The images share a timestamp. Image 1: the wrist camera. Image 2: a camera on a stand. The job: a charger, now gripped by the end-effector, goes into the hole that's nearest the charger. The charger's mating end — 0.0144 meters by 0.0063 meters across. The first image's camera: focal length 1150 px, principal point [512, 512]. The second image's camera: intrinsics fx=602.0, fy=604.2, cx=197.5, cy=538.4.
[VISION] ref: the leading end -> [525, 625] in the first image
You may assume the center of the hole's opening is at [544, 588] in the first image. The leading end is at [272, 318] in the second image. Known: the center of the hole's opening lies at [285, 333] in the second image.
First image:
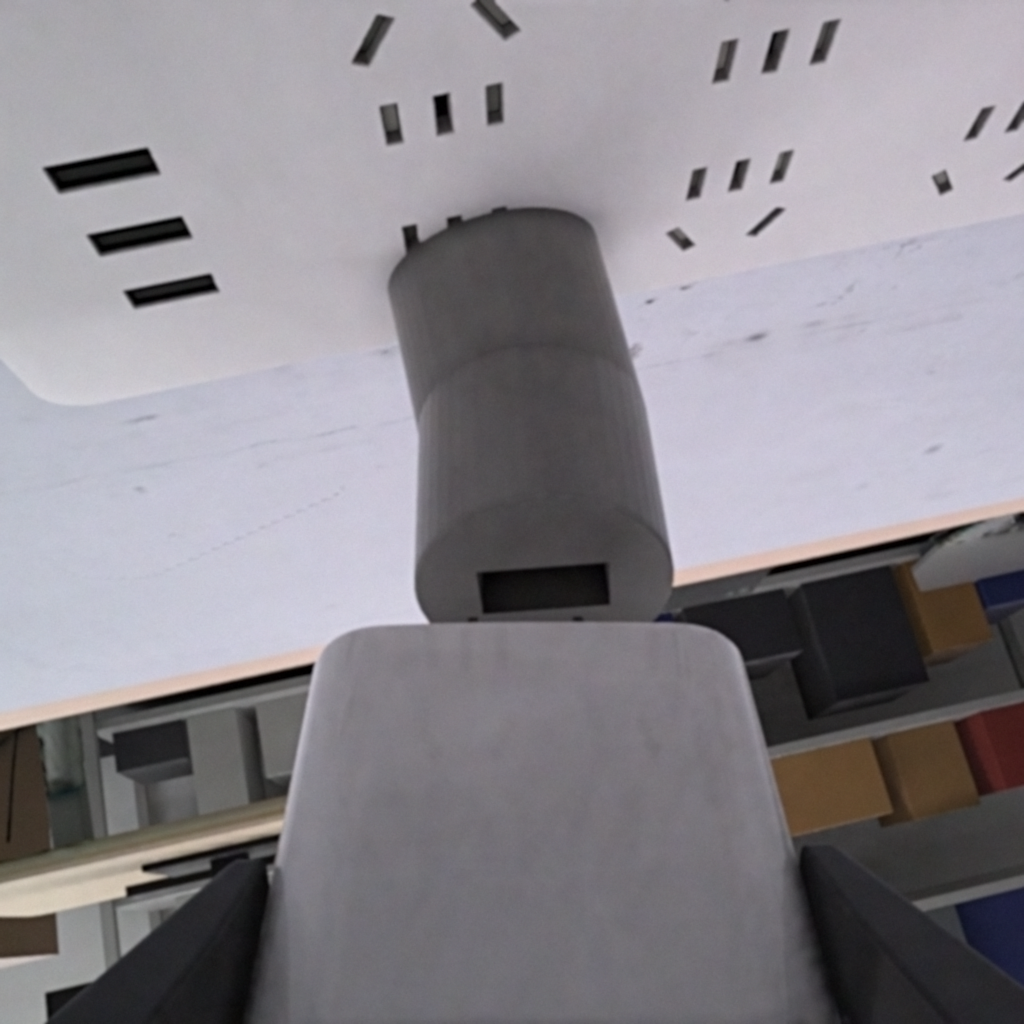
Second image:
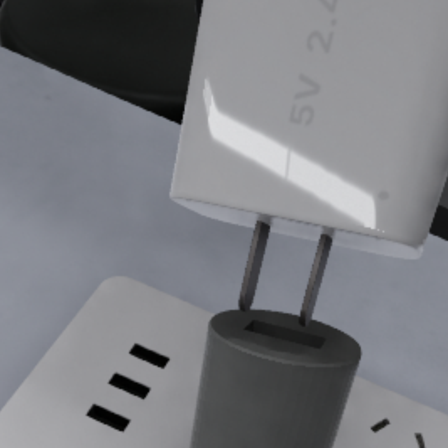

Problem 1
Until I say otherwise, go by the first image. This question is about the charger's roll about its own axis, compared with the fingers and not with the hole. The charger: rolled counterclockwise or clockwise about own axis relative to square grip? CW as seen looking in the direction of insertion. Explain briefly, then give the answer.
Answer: Across its leading end, its midline runs from [468, 626] to [581, 625]
Square in the fingers, that would run from [468, 627] to [581, 624]
So it's rolled about 2° clockwise
So: clockwise
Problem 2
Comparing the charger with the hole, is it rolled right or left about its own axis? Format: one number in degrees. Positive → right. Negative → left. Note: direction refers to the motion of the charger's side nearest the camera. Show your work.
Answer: Across its leading end, its midline runs from [468, 626] to [581, 625]
Matched to the hole, that would run from [468, 629] to [581, 622]
So it's rolled about 5° right
So: 5
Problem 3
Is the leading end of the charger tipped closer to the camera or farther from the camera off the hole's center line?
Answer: farther
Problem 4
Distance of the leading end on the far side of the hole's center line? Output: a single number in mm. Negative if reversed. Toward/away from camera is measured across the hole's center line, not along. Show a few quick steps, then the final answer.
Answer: The first image: leading end at [525, 625], hole at [544, 588]
The second image: leading end at [272, 318], hole at [285, 333]
Let g be the gap along the axis, d the offset away from the first image's camera, and s the offset to the right in the first image
s ≈ -2.8 mm
In the first image it looks 4.5 mm out along the axis: 0.77 g + 0.64 d + 0.01 s = 4.5
In the second image it looks 2.4 mm out along the axis: 0.96 g - 0.28 d - 0.05 s = 2.4
Solving: g = 3.3 mm, d = 3.1 mm
So: 3.1
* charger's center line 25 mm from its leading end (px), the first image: [529, 770]
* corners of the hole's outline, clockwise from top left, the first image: [475, 571], [609, 561], [610, 605], [482, 614]
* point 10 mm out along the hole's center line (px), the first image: [548, 652]
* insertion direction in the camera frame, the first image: [-0.03, -0.72, 0.69]
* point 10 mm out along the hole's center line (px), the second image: [296, 284]
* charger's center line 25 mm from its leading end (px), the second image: [306, 182]
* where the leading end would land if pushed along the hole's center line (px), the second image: [269, 334]
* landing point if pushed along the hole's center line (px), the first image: [523, 605]
